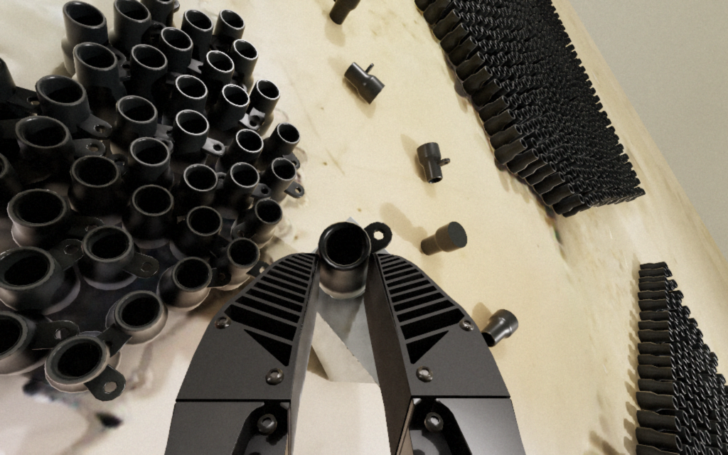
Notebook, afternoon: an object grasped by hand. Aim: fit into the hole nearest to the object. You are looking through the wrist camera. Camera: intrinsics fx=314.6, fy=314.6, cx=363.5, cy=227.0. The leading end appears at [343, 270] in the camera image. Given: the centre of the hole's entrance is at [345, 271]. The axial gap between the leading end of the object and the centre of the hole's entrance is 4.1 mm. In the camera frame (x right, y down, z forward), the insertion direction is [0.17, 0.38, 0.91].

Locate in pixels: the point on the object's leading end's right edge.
[371, 270]

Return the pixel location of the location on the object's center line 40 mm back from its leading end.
[344, 246]

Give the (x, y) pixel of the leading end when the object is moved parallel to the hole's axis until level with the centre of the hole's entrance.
[345, 272]

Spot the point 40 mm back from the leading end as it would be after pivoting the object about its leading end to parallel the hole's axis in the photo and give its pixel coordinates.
[317, 241]

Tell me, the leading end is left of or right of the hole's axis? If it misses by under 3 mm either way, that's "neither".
neither

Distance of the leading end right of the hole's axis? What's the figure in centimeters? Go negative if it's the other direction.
-0.02

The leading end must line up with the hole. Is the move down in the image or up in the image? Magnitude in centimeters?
up, 0.06 cm

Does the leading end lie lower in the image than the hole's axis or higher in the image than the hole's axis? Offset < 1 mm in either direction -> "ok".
ok

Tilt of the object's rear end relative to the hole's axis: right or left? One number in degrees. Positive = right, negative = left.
14

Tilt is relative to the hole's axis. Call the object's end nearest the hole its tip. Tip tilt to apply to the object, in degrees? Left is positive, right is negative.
-14°

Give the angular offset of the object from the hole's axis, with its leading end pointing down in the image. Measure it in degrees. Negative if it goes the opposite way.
-3

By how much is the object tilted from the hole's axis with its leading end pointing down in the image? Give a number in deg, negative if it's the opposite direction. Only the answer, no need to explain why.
-3
